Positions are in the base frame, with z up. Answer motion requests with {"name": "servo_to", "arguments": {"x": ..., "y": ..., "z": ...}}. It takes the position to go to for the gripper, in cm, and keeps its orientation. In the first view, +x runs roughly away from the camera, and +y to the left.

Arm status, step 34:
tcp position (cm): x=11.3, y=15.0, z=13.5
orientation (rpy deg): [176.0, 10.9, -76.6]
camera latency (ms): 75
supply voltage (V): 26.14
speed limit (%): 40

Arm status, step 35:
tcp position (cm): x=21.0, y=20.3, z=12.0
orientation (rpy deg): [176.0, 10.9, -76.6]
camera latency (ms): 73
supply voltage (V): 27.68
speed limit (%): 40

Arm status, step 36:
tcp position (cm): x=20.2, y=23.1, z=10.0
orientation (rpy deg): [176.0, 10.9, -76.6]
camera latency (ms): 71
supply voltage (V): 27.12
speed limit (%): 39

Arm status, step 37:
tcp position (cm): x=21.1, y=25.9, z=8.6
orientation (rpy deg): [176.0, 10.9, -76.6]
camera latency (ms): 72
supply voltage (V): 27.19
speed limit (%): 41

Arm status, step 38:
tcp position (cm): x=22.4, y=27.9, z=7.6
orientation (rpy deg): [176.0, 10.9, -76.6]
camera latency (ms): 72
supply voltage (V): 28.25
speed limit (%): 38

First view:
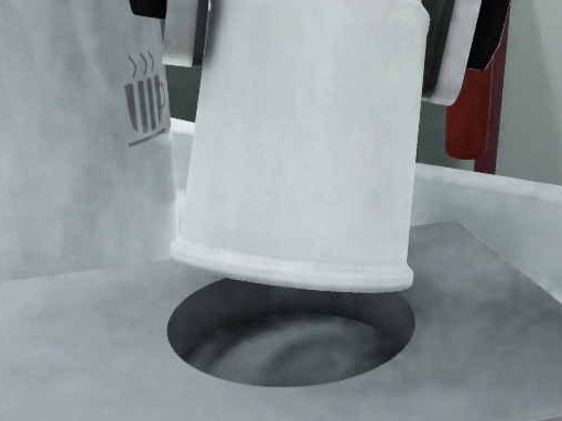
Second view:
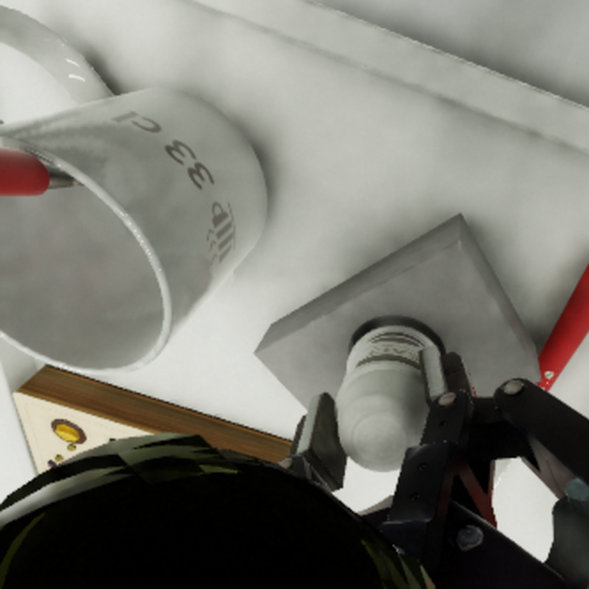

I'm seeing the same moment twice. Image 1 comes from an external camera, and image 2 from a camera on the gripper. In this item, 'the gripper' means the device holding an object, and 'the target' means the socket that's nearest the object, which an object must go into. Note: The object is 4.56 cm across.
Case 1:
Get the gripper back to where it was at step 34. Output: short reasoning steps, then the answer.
Now at x=22.4, y=27.9, z=7.6
Move by x=-11.1, y=-12.9, z=5.9
x: 22.4 - 11.1 = 11.3
y: 27.9 - 12.9 = 15.0
z: 7.6 + 5.9 = 13.5
Answer: {"name": "servo_to", "arguments": {"x": 11.3, "y": 15.0, "z": 13.5}}
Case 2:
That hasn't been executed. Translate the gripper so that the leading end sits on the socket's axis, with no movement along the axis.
{"name": "servo_to", "arguments": {"x": 22.5, "y": 27.9, "z": 7.6}}
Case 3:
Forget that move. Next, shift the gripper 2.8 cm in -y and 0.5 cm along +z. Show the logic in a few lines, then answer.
Now at x=22.4, y=27.9, z=7.6
Move by x=0.0, y=-2.8, z=0.5
x: 22.4 + 0.0 = 22.4
y: 27.9 - 2.8 = 25.1
z: 7.6 + 0.5 = 8.1
Answer: {"name": "servo_to", "arguments": {"x": 22.4, "y": 25.1, "z": 8.1}}
